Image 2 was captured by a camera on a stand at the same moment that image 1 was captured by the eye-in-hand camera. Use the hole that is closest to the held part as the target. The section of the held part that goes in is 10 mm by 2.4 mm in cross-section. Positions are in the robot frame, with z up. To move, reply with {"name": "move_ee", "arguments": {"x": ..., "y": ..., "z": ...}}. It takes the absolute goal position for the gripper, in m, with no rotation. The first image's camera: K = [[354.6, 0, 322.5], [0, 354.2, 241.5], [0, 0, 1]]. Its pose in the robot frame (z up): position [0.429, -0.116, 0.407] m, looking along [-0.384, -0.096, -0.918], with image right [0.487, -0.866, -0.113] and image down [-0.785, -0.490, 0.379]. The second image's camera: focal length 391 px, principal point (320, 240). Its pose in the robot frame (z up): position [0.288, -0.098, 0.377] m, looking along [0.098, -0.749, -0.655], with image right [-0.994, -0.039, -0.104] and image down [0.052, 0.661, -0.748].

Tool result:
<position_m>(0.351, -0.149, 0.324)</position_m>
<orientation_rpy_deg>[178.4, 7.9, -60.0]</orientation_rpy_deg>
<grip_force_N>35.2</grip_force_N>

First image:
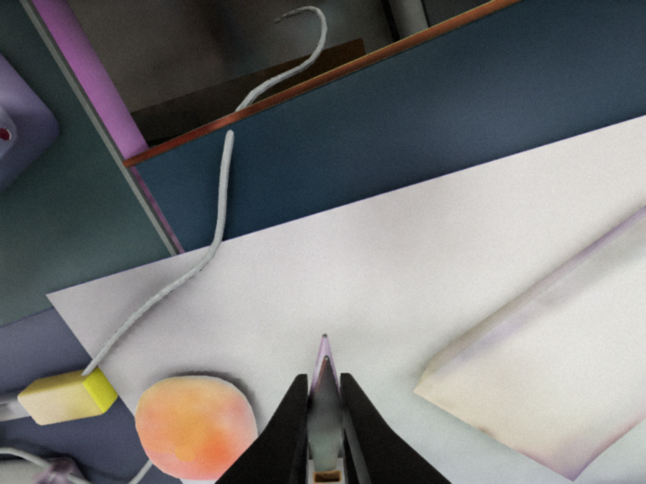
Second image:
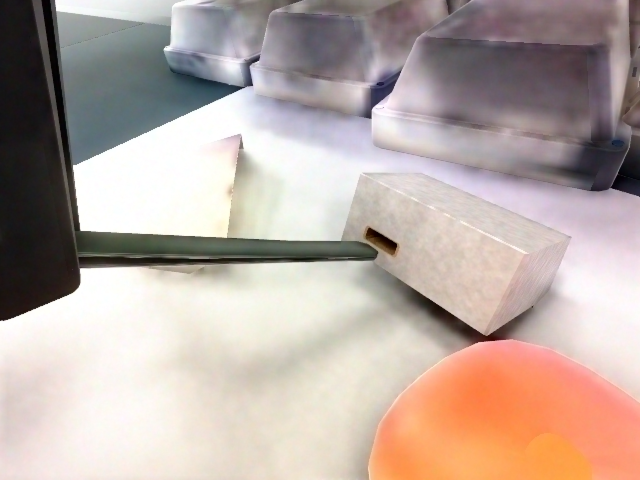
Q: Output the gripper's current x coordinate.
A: 0.351
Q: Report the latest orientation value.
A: [178.4, 7.9, -60.0]
